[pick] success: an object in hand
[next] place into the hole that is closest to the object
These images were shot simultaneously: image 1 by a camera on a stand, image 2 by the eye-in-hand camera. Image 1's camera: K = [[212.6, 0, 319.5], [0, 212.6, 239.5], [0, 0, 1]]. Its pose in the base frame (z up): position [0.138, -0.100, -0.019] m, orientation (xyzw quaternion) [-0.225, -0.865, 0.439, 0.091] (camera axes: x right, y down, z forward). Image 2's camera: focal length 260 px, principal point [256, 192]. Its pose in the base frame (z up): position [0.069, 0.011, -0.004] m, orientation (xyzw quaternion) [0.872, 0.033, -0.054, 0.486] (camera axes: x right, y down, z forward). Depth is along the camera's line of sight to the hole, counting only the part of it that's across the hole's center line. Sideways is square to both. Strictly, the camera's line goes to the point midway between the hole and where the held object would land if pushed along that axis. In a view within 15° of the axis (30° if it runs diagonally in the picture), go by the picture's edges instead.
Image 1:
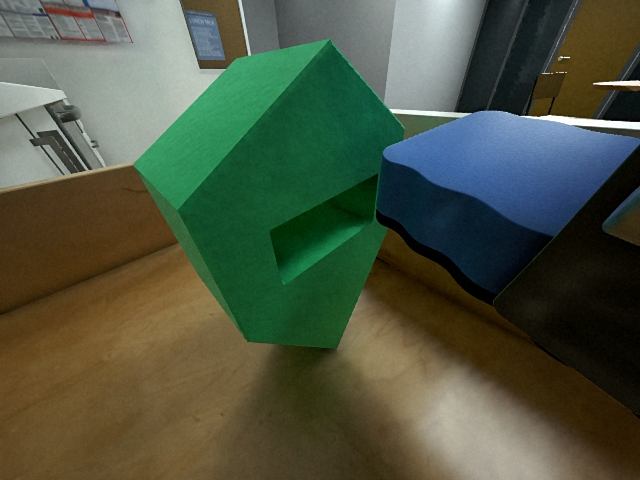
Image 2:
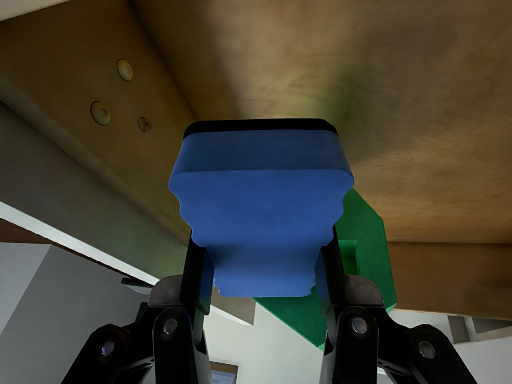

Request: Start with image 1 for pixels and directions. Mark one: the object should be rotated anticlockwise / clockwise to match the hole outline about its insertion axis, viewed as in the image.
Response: clockwise
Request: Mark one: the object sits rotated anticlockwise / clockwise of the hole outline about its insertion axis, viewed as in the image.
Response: anticlockwise
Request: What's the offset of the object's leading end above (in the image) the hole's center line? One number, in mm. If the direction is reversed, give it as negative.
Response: 30.9
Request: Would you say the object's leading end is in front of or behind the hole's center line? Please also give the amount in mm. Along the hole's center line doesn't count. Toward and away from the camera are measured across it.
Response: behind, 15.8 mm
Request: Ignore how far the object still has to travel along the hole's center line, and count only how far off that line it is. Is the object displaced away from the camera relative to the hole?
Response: Yes
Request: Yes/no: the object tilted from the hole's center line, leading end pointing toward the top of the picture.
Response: yes
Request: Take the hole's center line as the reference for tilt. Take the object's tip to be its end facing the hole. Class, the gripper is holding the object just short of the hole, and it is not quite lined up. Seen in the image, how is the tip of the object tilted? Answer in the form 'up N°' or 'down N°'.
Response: up 12°
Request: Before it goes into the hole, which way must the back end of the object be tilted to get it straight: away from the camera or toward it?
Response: The back end must be tilted 9° away from the camera.
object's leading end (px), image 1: [424, 160]
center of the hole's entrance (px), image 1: [335, 224]
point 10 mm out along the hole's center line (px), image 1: [356, 234]
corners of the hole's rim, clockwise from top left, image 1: [268, 230], [378, 172], [373, 221], [282, 286]
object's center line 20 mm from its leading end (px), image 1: [481, 184]
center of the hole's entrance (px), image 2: [315, 256]
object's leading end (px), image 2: [264, 278]
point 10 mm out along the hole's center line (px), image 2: [313, 251]
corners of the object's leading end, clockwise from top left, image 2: [229, 261], [300, 260], [303, 297], [226, 297]
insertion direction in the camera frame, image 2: [0.28, 0.54, 0.80]
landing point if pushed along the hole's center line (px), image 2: [271, 285]
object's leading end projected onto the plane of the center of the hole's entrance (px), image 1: [382, 153]
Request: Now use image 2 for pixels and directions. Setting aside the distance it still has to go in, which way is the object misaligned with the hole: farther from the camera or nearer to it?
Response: Nearer
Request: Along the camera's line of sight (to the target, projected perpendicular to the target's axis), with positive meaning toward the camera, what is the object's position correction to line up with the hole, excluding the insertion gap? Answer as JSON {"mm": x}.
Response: {"mm": -1.8}
